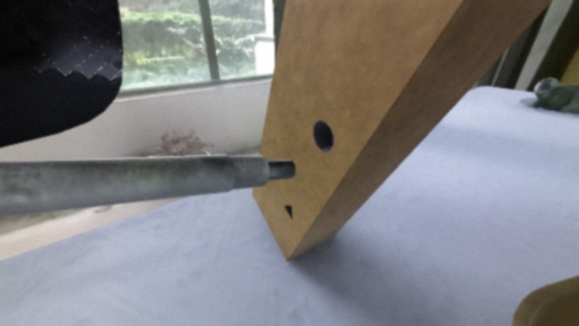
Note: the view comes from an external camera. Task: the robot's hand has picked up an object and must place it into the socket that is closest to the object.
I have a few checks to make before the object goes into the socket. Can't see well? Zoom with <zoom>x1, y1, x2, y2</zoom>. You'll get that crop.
<zoom>150, 30, 370, 250</zoom>
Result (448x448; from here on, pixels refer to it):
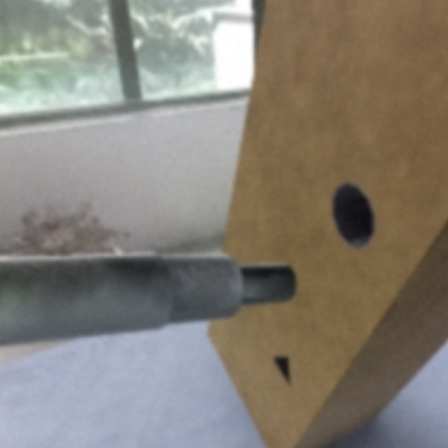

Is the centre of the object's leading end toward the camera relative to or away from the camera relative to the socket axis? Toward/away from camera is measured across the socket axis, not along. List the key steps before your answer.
Leading end at (284, 282), socket at (352, 215)
Gap along the axis ≈ 14.7 mm
Pushed straight in, it lands at (358, 257)
Its miss has a component of 6.3 px away from the camera
Scale that way ≈ 3.57 px/mm
Offset = 6.3 / 3.57 = 1.8 mm
Answer: Away

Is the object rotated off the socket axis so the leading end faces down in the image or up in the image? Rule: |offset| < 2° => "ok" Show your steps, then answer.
Leading end at (284, 282)
30 mm back along its center line: (81, 295)
If it were straight, that would be at (85, 352)
The difference has a component of 55.1 px up in the image
At about 8.15 px/mm, that's 55.1 / 8.15 = 6.8 mm
Its back end leans asin(6.8 / 30) = 13° that way, so its leading end points down in the image
Answer: Down

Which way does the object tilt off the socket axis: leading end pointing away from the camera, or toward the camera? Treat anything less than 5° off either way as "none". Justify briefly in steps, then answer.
If it were straight, the object would be seen about 64° from end-on
It's seen about 53° from end-on
Its back end leans 64 - 53 = 11° toward the camera, so its leading end points away from the camera
Answer: Away

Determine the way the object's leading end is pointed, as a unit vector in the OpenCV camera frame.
[0.80, -0.03, 0.60]
